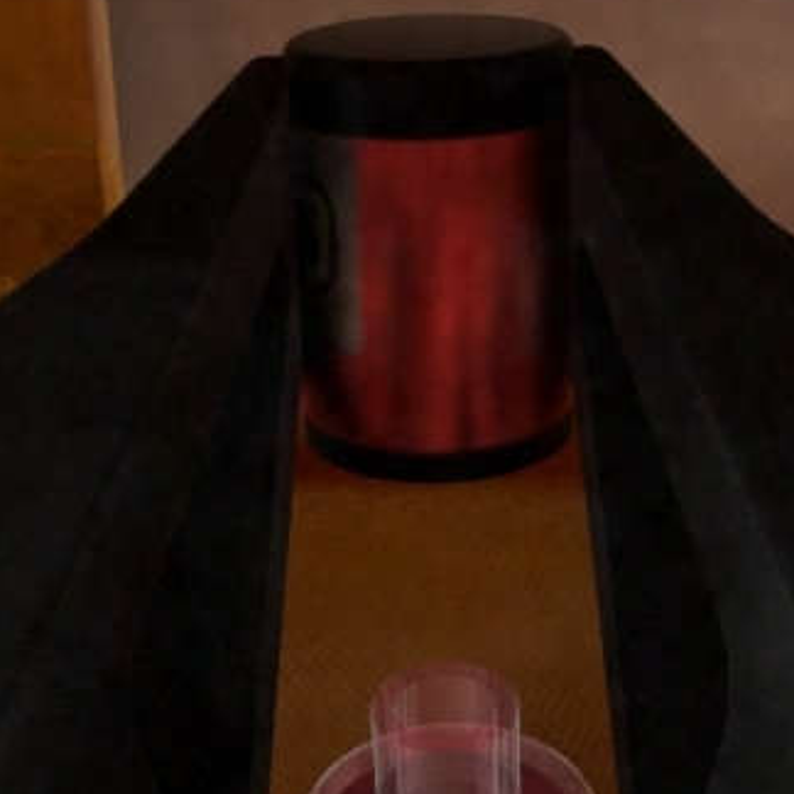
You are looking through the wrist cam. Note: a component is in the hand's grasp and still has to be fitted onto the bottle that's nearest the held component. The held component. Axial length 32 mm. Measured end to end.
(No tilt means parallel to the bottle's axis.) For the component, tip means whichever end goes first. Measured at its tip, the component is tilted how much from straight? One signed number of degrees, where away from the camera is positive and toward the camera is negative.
-5°
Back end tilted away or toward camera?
away
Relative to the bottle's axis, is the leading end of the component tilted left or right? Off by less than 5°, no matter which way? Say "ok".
ok
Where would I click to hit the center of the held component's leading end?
x=438, y=423
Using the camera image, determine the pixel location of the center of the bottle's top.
x=444, y=705
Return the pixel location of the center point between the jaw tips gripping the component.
x=430, y=115
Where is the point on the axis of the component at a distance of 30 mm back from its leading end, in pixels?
x=428, y=58
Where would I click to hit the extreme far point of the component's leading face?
x=435, y=372
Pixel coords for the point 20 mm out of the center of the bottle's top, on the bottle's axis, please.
x=436, y=525
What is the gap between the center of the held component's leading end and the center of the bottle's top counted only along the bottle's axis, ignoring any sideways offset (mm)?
30.1 mm
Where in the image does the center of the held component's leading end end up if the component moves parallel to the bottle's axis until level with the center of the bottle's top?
x=450, y=707
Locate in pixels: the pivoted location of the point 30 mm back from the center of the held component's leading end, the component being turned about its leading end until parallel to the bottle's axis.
x=422, y=67
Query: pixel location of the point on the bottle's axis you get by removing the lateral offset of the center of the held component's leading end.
x=432, y=422
